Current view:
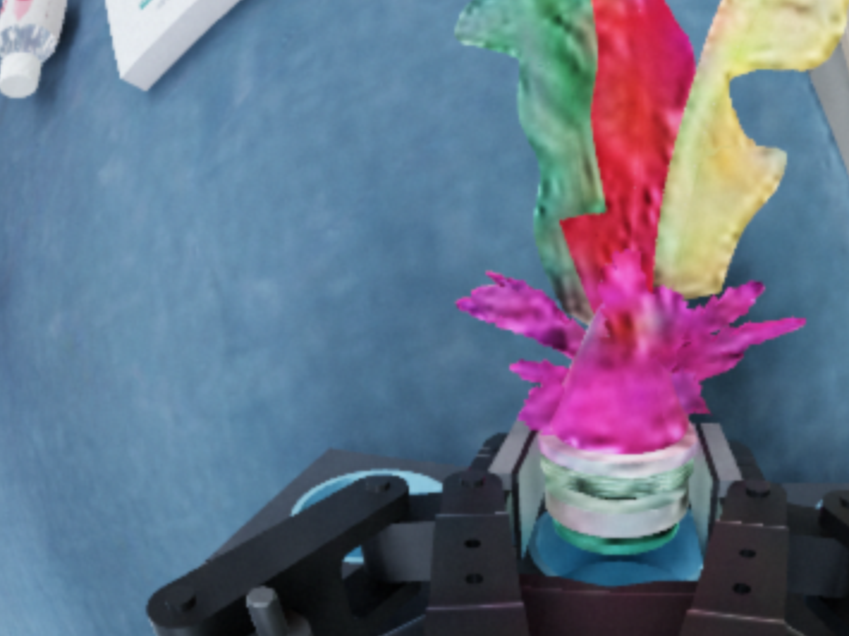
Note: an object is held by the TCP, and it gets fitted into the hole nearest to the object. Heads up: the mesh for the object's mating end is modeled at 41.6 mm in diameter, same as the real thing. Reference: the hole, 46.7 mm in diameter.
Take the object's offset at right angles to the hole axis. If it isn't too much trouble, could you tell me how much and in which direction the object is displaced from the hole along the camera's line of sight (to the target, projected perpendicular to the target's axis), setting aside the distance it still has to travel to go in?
3.5 mm away from the camera

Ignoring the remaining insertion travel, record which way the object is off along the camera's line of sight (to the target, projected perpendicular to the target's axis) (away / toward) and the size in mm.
Away, 3.5 mm

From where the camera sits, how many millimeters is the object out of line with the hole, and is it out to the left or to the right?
2.1 mm, to the left

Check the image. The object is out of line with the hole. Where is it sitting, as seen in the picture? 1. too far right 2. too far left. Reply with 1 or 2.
2

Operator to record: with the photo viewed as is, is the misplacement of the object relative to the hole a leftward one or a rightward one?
Leftward

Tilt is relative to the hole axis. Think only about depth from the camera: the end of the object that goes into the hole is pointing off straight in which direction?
Toward the camera
